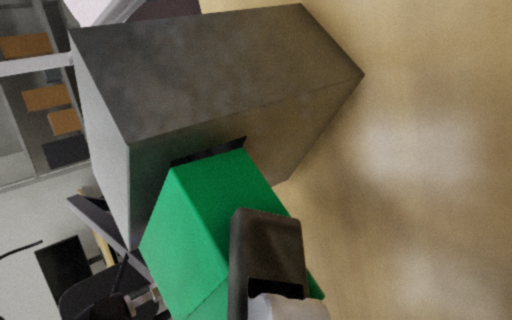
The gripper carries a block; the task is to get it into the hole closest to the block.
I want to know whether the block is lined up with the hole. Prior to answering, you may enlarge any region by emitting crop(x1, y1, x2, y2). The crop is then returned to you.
crop(20, 30, 290, 300)
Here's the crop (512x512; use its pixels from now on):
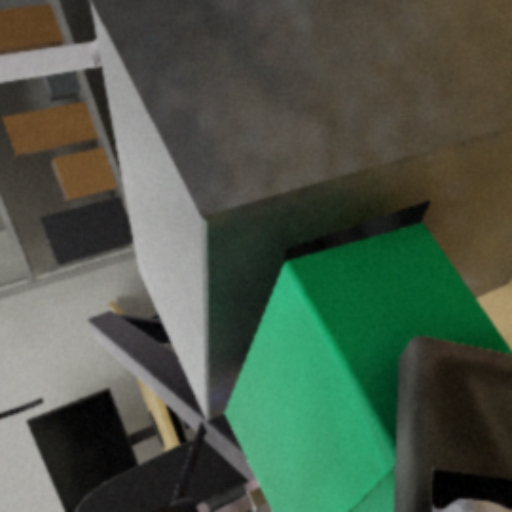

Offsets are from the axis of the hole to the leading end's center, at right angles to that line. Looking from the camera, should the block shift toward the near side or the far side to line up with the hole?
Far side

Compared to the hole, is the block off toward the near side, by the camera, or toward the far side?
Toward the near side, 11 mm.

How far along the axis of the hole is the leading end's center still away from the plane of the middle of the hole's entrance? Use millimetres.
7 mm

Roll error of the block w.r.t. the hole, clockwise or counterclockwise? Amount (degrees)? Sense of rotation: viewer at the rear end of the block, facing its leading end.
9° clockwise

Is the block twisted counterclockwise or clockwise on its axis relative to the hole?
Clockwise

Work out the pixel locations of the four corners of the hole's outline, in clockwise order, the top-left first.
(286, 249), (431, 199), (371, 331), (264, 379)

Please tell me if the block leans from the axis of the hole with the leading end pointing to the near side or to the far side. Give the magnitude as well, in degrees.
0°

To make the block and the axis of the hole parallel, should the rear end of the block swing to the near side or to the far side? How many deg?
0°

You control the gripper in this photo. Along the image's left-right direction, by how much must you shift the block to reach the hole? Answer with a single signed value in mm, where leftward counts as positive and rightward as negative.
-7 mm

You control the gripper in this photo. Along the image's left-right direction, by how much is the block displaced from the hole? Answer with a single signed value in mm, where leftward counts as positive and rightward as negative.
+7 mm

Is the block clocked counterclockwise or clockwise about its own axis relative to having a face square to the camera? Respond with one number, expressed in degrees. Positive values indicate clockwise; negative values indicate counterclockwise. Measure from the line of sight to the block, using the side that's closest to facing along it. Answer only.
28

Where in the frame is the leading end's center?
(315, 326)

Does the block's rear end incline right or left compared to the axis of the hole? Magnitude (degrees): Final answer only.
1° right

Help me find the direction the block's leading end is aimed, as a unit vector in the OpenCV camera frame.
[-0.54, -0.77, 0.34]

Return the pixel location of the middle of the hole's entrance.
(338, 299)

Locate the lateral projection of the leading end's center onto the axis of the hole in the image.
(351, 323)

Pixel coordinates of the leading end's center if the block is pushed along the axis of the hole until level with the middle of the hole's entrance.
(301, 300)
